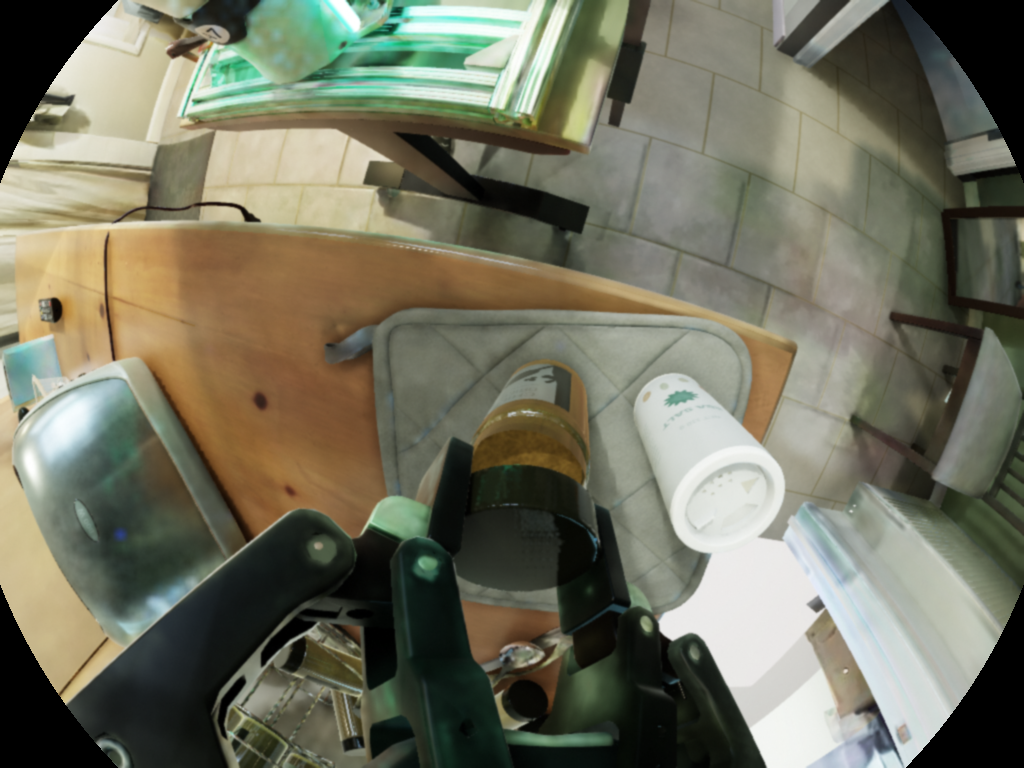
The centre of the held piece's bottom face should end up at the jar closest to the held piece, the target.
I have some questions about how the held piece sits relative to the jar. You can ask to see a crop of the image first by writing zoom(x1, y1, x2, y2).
zoom(420, 360, 650, 590)
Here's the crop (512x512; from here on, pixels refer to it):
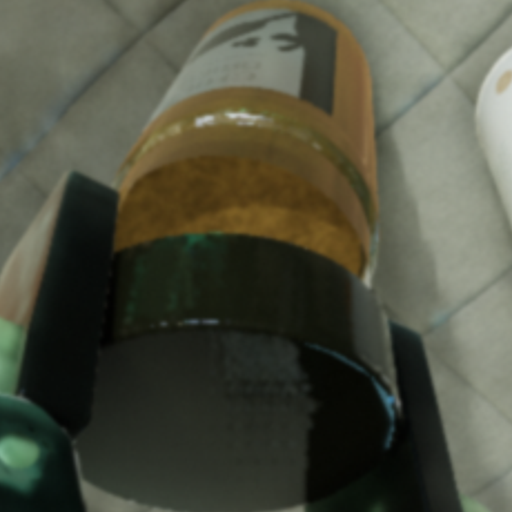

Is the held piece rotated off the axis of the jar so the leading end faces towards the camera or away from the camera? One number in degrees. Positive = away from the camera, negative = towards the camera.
-14

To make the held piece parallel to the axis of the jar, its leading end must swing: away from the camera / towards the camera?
away

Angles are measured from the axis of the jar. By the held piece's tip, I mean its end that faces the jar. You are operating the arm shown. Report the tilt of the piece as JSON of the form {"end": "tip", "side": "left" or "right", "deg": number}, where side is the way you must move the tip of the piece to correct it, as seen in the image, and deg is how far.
{"end": "tip", "side": "right", "deg": 10}

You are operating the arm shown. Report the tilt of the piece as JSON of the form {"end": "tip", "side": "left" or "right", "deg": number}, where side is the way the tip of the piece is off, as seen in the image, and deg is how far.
{"end": "tip", "side": "left", "deg": 10}

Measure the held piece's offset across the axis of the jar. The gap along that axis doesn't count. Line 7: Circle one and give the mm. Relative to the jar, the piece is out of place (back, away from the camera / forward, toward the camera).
Back, away from the camera, 2.6 mm

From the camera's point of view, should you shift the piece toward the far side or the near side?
The near side
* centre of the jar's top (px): [235, 254]
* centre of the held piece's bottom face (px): [219, 350]
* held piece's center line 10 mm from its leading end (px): [216, 414]
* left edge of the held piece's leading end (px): [49, 327]
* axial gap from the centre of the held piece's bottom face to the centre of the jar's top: 20.6 mm
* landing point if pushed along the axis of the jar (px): [239, 270]
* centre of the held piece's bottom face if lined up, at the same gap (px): [214, 333]
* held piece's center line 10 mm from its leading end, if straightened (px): [206, 399]
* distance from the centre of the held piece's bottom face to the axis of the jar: 2.8 mm
